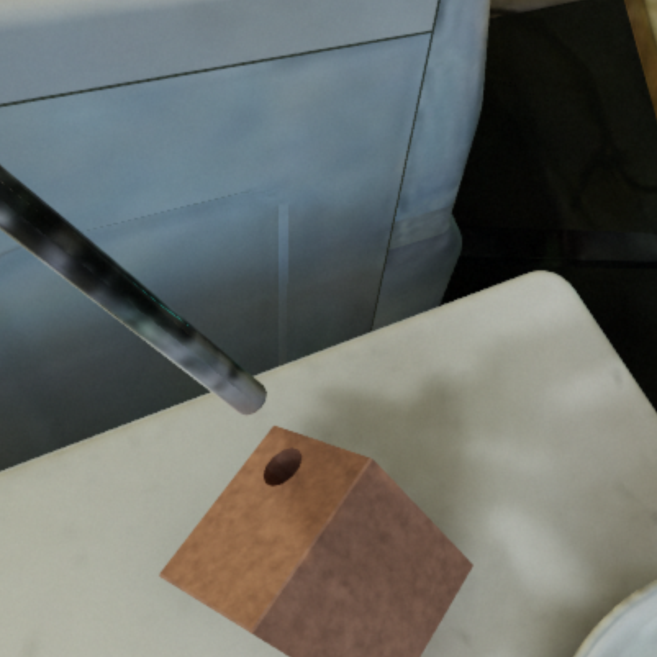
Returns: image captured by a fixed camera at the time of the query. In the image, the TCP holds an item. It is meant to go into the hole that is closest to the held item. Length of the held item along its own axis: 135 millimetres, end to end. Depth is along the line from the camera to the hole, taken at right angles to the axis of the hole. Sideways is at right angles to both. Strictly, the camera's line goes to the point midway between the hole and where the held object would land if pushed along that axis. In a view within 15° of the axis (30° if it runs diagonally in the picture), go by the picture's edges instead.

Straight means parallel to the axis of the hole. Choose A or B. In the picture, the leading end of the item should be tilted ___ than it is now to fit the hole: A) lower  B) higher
A
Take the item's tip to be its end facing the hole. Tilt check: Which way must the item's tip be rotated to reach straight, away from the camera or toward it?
The tip must be rotated 3° toward the camera.
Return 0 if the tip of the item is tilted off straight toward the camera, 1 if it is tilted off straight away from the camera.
1
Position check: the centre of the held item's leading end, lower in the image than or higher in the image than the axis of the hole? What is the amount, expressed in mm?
higher, 6.6 mm
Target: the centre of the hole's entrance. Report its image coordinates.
(282, 466)
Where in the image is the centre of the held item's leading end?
(254, 402)
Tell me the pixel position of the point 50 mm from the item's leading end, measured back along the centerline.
(78, 261)
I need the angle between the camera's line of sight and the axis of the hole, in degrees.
52 degrees
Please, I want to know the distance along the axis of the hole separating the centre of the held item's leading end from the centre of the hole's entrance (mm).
17.8 mm
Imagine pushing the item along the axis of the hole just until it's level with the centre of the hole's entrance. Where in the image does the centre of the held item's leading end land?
(299, 444)
